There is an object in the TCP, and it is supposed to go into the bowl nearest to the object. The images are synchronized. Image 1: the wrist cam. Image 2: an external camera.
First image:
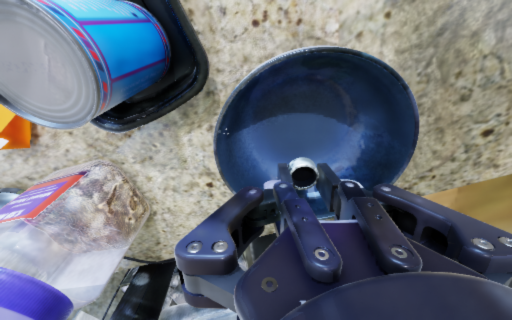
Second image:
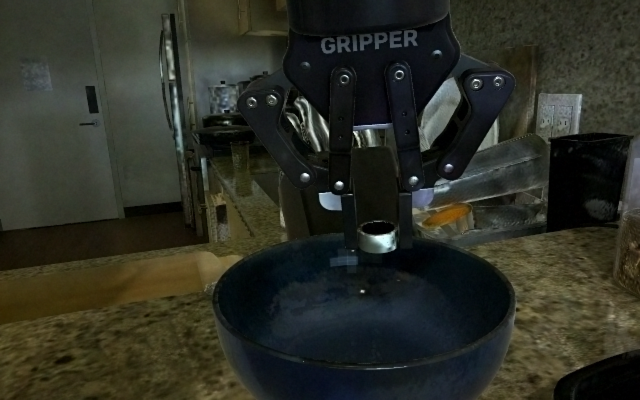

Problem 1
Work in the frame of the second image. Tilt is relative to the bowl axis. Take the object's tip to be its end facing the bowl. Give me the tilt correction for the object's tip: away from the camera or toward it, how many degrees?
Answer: Toward the camera, 5°
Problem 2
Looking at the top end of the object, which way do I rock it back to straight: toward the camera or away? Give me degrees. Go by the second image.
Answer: Away from the camera, 5°
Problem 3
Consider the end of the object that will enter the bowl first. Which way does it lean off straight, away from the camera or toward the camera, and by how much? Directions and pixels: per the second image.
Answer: Away from the camera, 5°
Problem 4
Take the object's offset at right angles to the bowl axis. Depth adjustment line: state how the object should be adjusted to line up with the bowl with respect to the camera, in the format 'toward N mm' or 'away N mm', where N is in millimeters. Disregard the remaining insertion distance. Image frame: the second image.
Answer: away 3.2 mm
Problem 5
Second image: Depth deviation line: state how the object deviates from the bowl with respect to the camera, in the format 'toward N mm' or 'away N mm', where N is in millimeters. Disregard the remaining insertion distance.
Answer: toward 3.2 mm
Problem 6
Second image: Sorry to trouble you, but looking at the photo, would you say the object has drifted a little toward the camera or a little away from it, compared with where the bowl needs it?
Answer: toward
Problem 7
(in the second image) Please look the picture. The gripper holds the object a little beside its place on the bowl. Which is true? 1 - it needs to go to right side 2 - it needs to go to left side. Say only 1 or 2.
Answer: 2
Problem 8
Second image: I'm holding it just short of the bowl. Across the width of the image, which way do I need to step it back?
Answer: To the left.
